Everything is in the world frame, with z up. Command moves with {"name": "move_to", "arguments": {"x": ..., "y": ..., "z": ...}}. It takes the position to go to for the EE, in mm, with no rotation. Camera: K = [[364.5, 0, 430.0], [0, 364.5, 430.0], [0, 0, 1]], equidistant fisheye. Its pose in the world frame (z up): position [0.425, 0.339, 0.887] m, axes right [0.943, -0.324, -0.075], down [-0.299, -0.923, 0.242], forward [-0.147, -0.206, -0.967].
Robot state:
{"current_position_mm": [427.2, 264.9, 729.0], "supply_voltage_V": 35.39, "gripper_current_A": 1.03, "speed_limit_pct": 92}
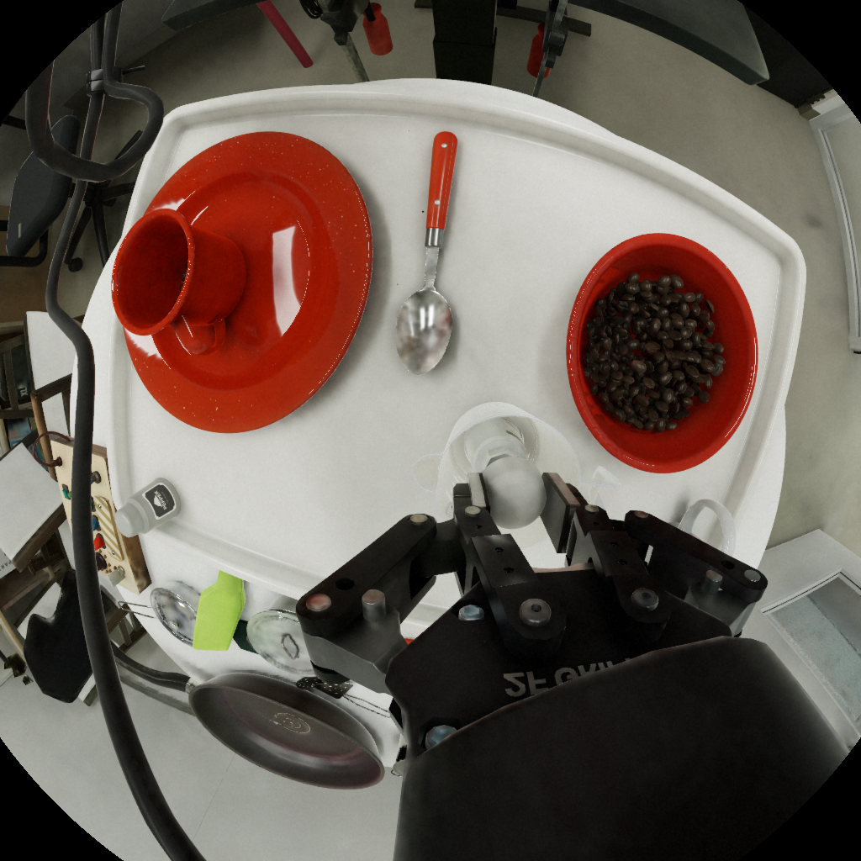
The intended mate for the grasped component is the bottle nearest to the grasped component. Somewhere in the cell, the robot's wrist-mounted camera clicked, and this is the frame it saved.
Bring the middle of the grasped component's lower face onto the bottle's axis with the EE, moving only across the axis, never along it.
{"name": "move_to", "arguments": {"x": 426.8, "y": 257.4, "z": 729.0}}
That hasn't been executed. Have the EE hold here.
{"name": "move_to", "arguments": {"x": 427.2, "y": 264.9, "z": 729.0}}
